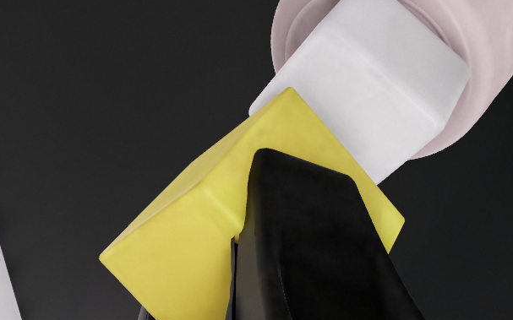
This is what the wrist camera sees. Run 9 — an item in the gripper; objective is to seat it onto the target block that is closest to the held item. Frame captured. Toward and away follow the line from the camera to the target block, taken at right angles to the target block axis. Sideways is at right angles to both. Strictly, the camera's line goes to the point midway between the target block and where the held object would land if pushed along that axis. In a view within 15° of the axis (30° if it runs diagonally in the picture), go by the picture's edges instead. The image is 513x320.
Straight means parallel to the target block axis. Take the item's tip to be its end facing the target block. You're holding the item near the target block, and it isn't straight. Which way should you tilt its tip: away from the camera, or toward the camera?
toward
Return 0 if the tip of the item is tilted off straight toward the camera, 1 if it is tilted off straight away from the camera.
1
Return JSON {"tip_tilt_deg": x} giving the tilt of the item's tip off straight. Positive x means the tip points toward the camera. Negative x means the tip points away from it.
{"tip_tilt_deg": -1.9}
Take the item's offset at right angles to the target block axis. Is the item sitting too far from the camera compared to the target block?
Yes
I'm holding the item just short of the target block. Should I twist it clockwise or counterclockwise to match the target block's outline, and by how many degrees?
Counterclockwise, 9.1 degrees.
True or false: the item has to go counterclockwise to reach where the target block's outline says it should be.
True.
